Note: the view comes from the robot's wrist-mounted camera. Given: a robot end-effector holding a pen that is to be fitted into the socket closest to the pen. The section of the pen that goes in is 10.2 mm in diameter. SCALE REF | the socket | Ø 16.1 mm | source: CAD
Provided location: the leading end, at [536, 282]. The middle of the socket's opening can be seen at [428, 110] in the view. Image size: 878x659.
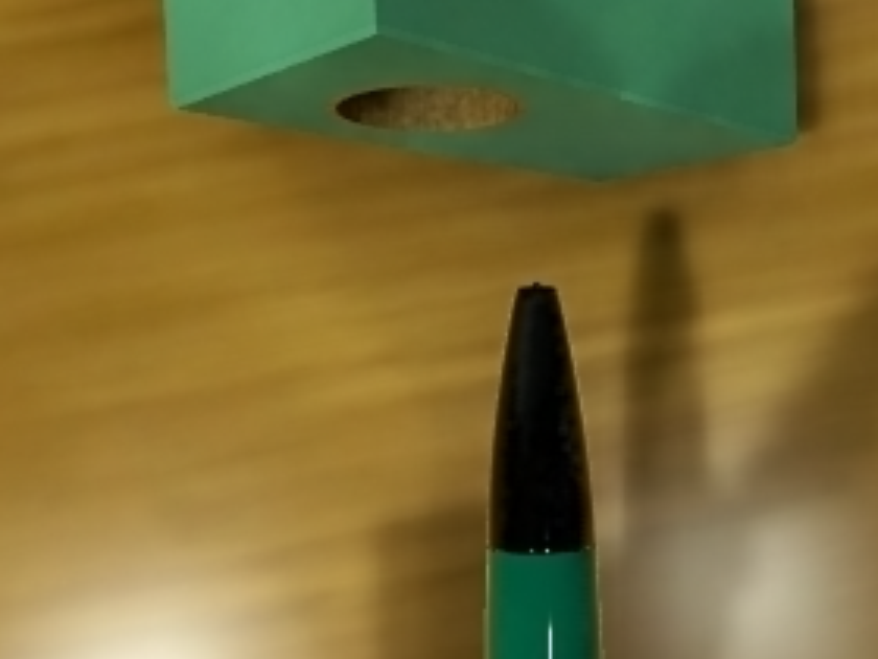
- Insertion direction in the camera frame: [-0.04, -1.00, -0.04]
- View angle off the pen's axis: 85.3°
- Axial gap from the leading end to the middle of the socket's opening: 16 mm
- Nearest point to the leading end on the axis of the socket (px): [435, 290]
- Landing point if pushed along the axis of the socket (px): [529, 94]

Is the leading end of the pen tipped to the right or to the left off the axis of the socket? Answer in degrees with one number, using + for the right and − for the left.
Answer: 0.9

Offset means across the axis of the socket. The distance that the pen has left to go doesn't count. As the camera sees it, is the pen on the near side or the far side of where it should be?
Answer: the near side
